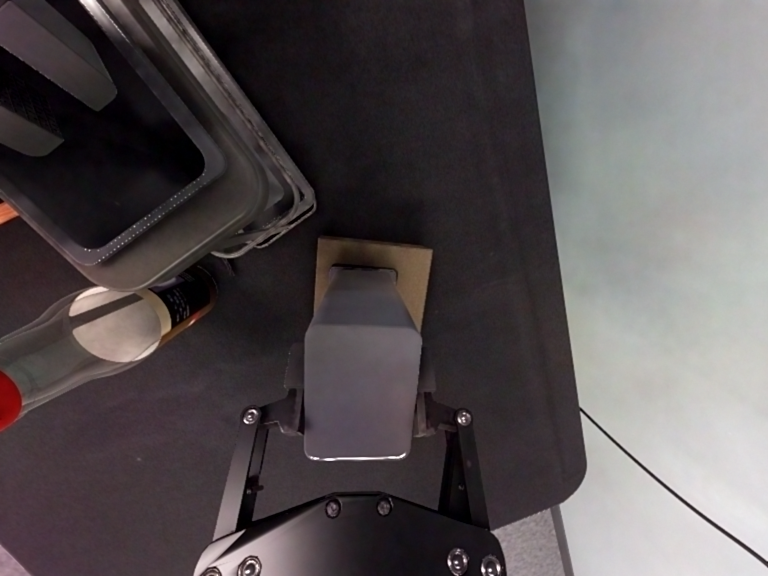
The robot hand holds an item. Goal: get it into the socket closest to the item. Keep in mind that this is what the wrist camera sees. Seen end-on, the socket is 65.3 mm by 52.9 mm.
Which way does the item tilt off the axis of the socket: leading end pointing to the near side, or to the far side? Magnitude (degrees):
2° to the far side

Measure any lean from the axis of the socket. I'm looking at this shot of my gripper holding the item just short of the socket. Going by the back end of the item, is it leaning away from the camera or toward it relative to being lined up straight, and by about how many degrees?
Toward the camera, 2°

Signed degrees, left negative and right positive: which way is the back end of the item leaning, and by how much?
-3°

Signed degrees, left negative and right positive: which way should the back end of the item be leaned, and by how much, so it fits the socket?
+3°

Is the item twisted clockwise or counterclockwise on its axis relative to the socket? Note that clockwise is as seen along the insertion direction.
counterclockwise

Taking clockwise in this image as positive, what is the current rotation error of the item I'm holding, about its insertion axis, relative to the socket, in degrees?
-3°
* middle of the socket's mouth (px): [361, 305]
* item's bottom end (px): [361, 307]
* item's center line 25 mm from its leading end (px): [361, 318]
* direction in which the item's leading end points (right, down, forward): [-0.08, -0.22, 0.97]
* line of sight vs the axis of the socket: 18°

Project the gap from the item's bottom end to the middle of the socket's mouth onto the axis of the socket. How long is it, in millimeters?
Unclear from this far: about 0 to 10 mm. A closer look would help.
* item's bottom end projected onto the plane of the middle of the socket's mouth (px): [360, 306]
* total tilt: 4°
